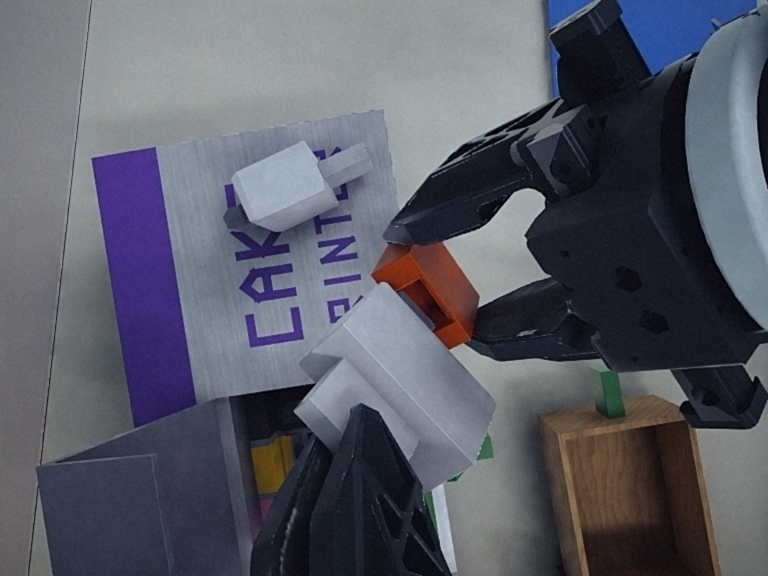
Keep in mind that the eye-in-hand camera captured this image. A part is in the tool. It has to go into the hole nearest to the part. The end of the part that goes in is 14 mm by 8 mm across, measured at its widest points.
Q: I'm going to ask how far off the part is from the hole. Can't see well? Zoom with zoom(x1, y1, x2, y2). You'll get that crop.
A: zoom(310, 220, 520, 430)
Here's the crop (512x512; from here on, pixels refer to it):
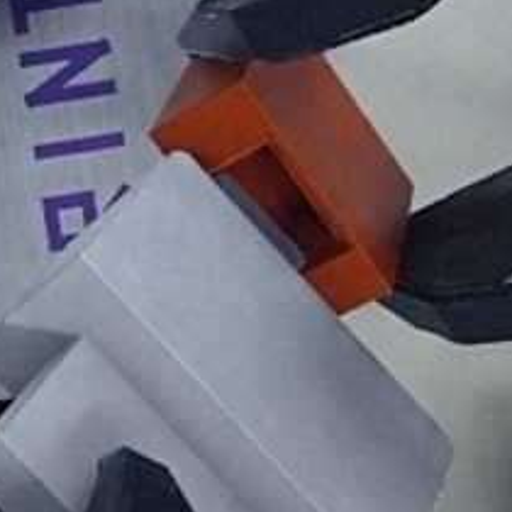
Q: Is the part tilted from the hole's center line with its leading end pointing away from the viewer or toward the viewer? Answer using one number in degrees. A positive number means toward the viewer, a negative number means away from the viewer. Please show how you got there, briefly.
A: If it were straight, the part would be seen about 31° from end-on
It's seen about 31° from end-on
Its rear end leans 31 - 31 = 0°
Answer: 0
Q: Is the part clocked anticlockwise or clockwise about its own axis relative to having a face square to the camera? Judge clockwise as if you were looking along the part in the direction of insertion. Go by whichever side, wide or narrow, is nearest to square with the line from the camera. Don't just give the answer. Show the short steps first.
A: Across its leading end, its midline runs from [213, 184] to [286, 262]
Square to the camera, that would run from [207, 191] to [292, 256]
So it's rolled about 12° clockwise
Answer: clockwise
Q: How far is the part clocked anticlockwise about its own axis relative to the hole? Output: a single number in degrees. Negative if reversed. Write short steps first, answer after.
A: Across its leading end, its midline runs from [213, 184] to [286, 262]
Matched to the hole, that would run from [220, 179] to [278, 267]
So it's rolled about 11° anticlockwise
Answer: 11
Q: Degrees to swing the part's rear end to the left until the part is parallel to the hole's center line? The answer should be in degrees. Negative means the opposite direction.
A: -8
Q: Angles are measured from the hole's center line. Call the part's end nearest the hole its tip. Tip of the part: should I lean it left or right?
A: Left.
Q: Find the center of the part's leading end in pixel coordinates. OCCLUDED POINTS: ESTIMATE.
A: [250, 223]
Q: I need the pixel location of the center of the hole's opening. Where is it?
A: [271, 211]
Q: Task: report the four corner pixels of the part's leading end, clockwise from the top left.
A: [195, 199], [232, 168], [305, 247], [267, 277]
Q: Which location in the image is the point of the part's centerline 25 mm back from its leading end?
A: [174, 323]
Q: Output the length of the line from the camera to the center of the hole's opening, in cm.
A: 19.2 cm
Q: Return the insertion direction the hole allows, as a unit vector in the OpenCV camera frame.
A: [0.23, -0.45, 0.86]
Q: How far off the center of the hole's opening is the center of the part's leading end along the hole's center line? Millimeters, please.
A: 3.9 mm
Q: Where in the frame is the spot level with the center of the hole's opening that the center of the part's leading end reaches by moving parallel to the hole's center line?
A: [256, 207]
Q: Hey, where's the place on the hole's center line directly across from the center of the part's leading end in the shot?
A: [265, 227]
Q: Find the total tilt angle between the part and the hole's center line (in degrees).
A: 8
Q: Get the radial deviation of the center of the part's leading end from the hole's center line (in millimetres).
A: 1.8
